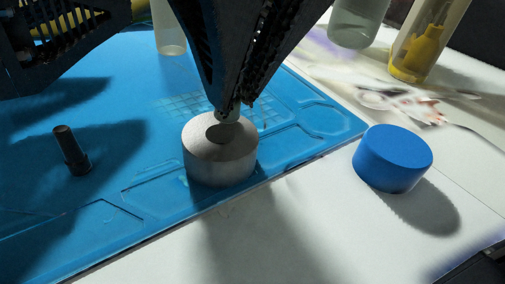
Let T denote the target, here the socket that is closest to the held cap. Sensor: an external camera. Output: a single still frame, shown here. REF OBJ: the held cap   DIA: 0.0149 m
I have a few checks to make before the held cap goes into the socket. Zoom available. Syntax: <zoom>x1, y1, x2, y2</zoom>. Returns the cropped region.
<zoom>180, 60, 280, 160</zoom>
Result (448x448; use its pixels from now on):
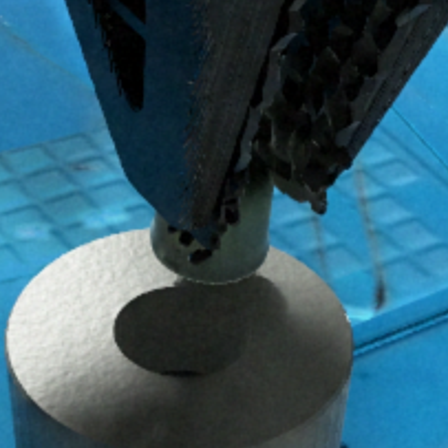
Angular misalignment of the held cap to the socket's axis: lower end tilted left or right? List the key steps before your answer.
Lower end at x=209, y=243
10 mm back along its center line: x=216, y=180
If it were straight, that would be at x=212, y=176
The difference has a component of 3.9 px right
At about 8.44 px/mm, that's 3.9 / 8.44 = 0.5 mm
Its tail end leans asin(0.5 / 10) = 3° that way, so its lower end points left
=> left
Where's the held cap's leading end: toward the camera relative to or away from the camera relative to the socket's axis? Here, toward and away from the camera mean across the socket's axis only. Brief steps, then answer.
Lower end at x=209, y=243, socket at x=182, y=329
Gap along the axis ≈ 4.6 mm
Pushed straight in, it lands at x=208, y=271
Its miss has a component of 59.0 px away from the camera
Scale that way ≈ 5.22 px/mm
Offset = 59.0 / 5.22 = 11.3 mm
=> away
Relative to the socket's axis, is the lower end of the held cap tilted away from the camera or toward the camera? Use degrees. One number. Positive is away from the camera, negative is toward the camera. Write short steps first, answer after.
If it were straight, the held cap would be seen about 52° from end-on
It's seen about 48° from end-on
Its tail end leans 52 - 48 = 4° toward the camera, so its lower end points away from the camera
=> 4
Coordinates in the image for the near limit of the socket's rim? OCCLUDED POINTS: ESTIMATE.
x=180, y=377
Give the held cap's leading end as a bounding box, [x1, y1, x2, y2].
[150, 204, 268, 284]
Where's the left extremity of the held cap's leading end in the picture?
x=149, y=238
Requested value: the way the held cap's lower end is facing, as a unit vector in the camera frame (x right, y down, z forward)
[-0.15, 0.67, 0.73]
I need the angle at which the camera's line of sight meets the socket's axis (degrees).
48 degrees
